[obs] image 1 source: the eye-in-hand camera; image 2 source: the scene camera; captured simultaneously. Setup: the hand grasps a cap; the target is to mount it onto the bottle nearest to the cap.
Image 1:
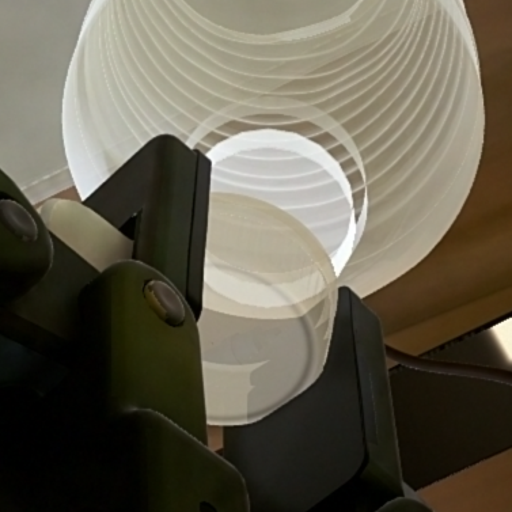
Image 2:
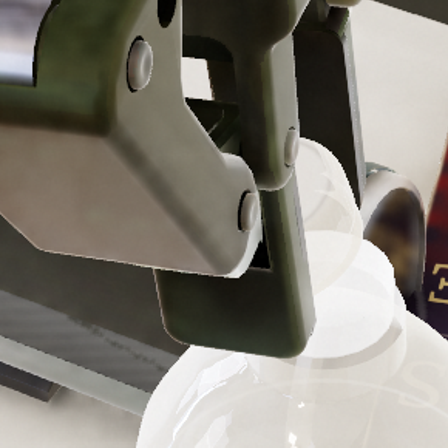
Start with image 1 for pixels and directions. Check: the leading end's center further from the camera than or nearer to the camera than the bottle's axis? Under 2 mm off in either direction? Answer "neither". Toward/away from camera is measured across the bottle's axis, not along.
further

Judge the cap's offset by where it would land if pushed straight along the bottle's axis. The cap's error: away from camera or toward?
Away from the camera.

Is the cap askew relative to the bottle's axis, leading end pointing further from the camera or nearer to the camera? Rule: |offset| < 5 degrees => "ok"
nearer

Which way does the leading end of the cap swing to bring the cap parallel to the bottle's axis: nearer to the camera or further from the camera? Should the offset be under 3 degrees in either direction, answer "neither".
further

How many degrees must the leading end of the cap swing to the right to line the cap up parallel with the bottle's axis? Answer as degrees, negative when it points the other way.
-5

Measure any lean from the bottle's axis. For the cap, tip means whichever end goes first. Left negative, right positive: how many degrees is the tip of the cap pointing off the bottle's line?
5°
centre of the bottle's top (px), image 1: (267, 228)
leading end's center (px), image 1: (224, 284)
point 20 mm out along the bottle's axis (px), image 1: (265, 299)
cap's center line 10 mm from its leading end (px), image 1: (213, 336)
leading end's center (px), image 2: (273, 245)
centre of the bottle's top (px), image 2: (322, 277)
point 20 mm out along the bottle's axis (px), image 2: (321, 176)
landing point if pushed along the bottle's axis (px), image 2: (274, 269)
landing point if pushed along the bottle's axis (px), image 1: (225, 268)

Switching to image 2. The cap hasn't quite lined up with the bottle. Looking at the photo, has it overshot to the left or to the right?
It has overshot to the left.

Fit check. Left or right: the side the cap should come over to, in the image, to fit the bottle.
Right

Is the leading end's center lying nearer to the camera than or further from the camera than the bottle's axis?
further
